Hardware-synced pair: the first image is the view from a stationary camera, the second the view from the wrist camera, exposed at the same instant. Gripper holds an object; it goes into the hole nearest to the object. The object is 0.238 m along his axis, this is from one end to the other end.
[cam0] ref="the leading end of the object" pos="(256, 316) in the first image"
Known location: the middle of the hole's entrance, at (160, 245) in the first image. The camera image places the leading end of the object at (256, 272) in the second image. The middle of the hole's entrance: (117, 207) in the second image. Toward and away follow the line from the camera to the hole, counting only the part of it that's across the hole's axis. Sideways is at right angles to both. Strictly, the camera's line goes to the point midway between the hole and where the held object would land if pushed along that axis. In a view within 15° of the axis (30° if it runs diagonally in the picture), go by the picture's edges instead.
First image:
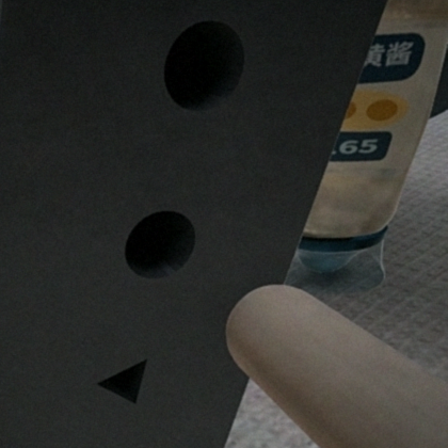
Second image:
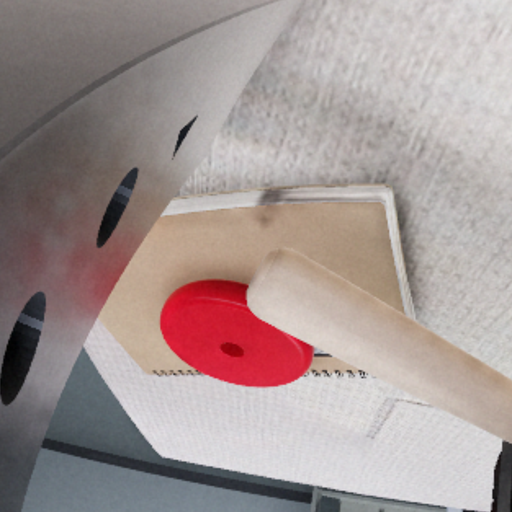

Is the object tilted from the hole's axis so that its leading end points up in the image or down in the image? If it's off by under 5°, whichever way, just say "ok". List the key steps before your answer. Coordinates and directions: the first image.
Leading end at (256, 316)
20 mm back along its center line: (351, 391)
If it were straight, that would be at (349, 398)
The difference has a component of 6.0 px up in the image
At about 8.09 px/mm, that's 6.0 / 8.09 = 0.7 mm
Its rear end leans asin(0.7 / 20) = 2° that way, so its leading end points down in the image
So: ok
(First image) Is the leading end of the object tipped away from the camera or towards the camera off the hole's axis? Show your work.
If it were straight, the object would be seen about 47° from end-on
It's seen about 46° from end-on
Its rear end leans 47 - 46 = 1° towards the camera, so its leading end points away from the camera
So: Away
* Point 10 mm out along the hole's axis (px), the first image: (182, 265)
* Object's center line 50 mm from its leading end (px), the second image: (450, 375)
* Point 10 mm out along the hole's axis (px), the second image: (159, 226)
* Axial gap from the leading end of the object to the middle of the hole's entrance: 32.4 mm
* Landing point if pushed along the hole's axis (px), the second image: (114, 207)
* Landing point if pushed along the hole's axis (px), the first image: (166, 238)
